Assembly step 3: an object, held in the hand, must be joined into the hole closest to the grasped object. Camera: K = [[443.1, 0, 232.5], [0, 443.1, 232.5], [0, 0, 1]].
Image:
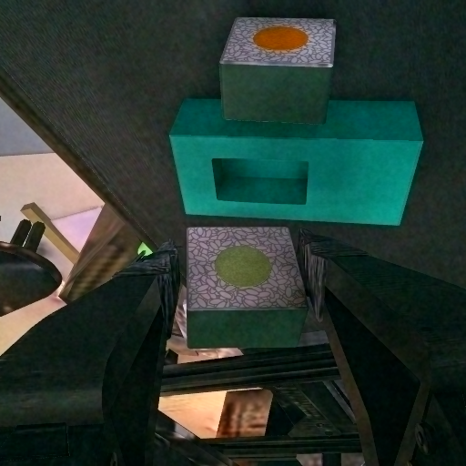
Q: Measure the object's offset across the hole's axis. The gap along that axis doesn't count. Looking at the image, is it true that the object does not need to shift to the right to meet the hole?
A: No
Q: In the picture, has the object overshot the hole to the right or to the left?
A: It has overshot to the left.
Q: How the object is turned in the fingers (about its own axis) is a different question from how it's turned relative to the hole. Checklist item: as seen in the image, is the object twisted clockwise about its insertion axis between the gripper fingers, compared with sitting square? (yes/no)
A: Yes
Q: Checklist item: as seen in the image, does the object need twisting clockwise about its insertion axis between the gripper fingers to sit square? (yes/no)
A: No
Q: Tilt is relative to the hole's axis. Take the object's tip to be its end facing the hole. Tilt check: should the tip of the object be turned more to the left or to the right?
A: right
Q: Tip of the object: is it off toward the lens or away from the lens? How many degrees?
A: Away from the lens, 5°
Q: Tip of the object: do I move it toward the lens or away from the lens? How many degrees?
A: Toward the lens, 5°
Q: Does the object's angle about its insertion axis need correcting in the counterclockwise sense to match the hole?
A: Yes.
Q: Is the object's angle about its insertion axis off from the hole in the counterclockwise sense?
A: No.
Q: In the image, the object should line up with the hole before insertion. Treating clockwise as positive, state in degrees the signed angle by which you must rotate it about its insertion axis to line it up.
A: -8°
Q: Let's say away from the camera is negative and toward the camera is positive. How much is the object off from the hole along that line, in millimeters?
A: -3.1 mm
